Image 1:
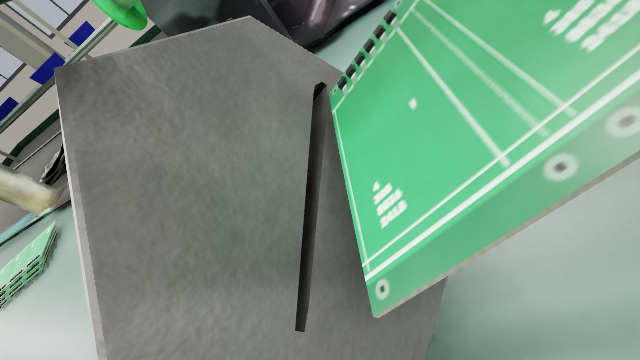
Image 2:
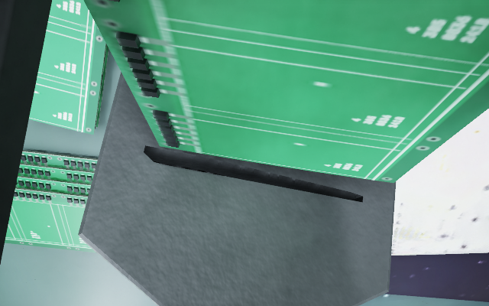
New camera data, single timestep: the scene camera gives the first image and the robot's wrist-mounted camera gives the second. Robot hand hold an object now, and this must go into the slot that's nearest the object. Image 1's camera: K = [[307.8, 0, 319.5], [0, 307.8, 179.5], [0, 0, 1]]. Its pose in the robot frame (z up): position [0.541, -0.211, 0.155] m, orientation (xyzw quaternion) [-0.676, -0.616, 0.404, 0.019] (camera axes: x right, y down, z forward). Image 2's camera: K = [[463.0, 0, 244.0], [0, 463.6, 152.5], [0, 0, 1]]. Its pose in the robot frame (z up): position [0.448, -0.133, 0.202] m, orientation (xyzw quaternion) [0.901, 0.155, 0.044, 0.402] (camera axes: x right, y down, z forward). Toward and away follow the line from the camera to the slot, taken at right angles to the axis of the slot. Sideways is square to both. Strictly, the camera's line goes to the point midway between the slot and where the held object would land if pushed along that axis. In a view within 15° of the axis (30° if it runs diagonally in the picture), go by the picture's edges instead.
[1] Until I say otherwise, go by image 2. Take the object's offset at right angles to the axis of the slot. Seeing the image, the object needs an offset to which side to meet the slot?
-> The left
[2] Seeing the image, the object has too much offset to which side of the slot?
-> The right
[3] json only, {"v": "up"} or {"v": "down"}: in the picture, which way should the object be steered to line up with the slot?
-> {"v": "down"}
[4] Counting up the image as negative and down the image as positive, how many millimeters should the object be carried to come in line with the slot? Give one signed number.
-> +2.0 mm
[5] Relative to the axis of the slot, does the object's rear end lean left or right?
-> Left
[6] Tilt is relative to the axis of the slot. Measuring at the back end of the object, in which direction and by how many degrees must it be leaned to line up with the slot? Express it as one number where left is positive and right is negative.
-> -15°
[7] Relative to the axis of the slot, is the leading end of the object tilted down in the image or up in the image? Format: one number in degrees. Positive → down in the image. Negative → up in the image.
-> 3
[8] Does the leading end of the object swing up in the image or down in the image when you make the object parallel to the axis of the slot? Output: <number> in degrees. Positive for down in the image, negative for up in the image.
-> -3
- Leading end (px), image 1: [344, 165]
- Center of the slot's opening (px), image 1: [315, 175]
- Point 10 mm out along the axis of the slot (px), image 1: [334, 158]
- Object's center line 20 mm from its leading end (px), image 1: [395, 108]
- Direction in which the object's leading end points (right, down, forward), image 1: [-0.55, 0.64, 0.54]
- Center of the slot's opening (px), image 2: [259, 175]
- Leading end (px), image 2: [275, 163]
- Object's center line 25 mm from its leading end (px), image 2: [281, 138]
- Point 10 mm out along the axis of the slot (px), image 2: [268, 169]
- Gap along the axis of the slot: 11.1 mm
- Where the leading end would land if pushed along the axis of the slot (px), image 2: [265, 170]
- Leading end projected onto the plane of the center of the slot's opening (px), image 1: [321, 183]
